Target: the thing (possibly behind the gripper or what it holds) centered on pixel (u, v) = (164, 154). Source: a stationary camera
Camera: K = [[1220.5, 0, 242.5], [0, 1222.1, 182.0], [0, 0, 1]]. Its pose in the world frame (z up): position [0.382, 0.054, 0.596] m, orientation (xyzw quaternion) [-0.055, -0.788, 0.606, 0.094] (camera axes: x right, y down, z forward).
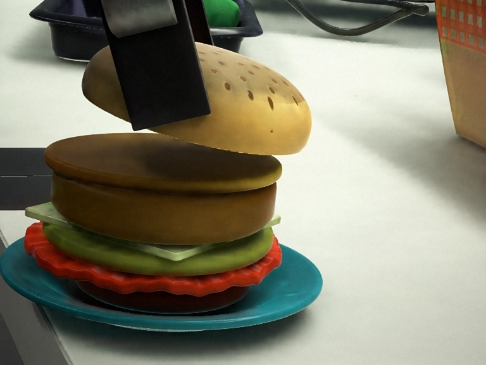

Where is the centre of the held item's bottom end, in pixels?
(193, 120)

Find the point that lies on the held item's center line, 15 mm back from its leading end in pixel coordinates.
(206, 71)

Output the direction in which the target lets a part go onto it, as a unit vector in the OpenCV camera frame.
[-0.08, 0.97, 0.25]

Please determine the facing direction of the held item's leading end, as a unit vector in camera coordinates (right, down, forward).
[-0.26, 0.94, 0.23]

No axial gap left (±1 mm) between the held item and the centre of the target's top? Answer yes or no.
no

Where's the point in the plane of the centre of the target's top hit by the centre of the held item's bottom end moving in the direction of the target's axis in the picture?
(190, 159)

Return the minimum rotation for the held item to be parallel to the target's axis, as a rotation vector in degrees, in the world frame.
[2, 10, 0]

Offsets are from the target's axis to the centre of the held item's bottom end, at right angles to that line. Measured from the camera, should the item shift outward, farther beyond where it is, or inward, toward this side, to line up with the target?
Outward

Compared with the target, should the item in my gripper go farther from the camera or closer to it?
It should go farther from the camera.

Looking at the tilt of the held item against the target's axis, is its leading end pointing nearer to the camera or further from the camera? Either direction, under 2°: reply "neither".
neither

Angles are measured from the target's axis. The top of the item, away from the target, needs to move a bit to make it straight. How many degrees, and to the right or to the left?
10° to the left

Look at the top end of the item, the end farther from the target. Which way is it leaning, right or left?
Right

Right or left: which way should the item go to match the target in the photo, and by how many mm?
Left, 7.9 mm

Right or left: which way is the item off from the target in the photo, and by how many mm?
Right, 7.9 mm

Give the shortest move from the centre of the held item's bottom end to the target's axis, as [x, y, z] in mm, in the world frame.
[7.1, -5.1, 0.0]

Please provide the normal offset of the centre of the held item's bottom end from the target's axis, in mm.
8.7
